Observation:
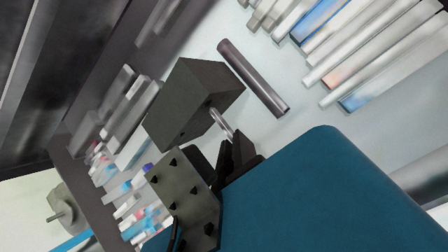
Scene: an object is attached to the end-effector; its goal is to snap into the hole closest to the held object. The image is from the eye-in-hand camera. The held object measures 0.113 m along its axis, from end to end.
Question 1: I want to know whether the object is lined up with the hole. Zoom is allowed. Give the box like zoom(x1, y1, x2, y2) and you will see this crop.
zoom(160, 60, 260, 160)
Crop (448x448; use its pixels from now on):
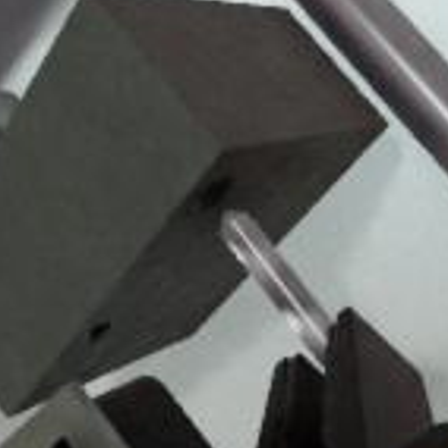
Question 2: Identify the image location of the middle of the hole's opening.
x=212, y=194
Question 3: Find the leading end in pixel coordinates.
x=224, y=211
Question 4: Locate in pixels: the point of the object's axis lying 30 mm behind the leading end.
x=304, y=313
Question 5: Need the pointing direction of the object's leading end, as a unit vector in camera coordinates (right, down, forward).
[-0.60, -0.78, 0.16]
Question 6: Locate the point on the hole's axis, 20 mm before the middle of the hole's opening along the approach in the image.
x=268, y=263
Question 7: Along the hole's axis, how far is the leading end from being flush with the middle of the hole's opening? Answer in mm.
2 mm
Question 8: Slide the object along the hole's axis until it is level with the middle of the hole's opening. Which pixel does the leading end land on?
x=220, y=205
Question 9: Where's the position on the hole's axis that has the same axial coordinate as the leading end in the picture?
x=217, y=201
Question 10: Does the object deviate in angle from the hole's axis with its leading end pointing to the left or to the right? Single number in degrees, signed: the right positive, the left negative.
+1
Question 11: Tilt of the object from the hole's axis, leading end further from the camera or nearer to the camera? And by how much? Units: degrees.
Nearer, 1 degree
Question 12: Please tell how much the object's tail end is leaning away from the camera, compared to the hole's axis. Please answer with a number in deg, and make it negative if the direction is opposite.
+1
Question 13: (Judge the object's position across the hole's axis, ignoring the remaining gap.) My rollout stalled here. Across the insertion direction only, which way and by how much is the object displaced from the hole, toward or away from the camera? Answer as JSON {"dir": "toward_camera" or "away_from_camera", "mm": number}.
{"dir": "away_from_camera", "mm": 10}
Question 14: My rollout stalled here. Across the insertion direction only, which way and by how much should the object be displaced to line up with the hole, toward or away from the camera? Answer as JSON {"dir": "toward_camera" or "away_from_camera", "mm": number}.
{"dir": "toward_camera", "mm": 10}
